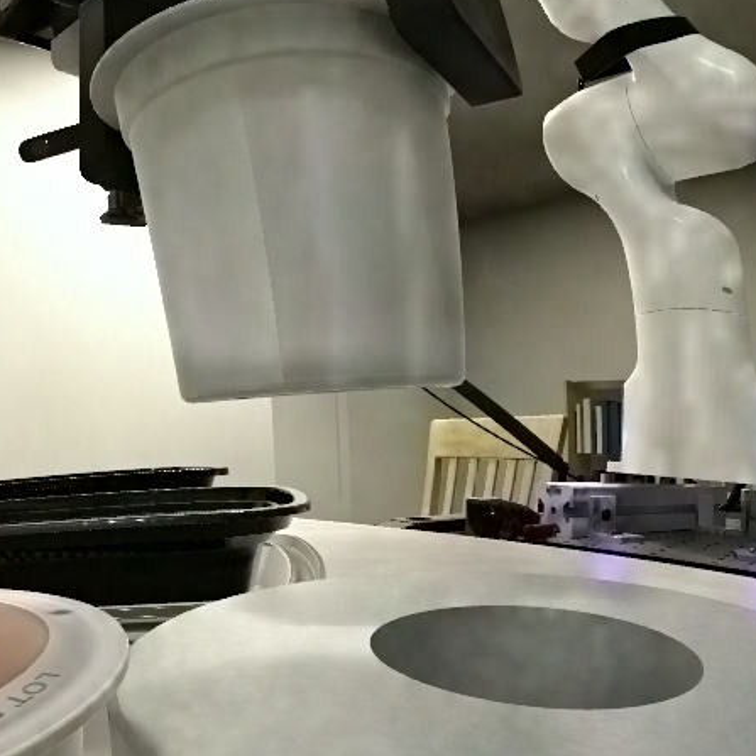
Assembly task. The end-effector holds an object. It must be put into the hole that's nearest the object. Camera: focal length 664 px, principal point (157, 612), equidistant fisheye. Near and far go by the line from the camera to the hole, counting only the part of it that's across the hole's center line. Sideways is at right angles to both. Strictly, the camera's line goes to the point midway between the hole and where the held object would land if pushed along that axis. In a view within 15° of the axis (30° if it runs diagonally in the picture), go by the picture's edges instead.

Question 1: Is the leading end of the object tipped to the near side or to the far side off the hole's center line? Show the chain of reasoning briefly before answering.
If it were straight, the object would be seen about 95° from end-on
It's seen about 91° from end-on
Its top leans 95 - 91 = 4° to the near side, so its leading end points to the far side
Final answer: Far side
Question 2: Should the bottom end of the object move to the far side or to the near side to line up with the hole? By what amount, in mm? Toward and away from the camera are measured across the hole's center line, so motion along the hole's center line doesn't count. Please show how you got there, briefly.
Leading end at (323, 392), hole at (537, 644)
Gap along the axis ≈ 29.8 mm
Pushed straight in, it lands at (329, 616)
Its miss has a component of 20.4 px to the far side
Scale that way ≈ 2.07 px/mm
Offset = 20.4 / 2.07 = 9.9 mm
Final answer: Near side, 9.9 mm
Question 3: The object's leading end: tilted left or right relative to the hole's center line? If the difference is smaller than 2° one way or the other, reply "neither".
neither
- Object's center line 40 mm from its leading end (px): (284, 109)
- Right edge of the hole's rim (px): (692, 650)
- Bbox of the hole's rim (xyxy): [370, 605, 703, 709]
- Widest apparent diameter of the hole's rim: 334 px
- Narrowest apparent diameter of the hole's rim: 100 px
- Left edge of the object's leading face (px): (190, 404)
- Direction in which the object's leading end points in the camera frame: [0.12, 0.95, 0.29]
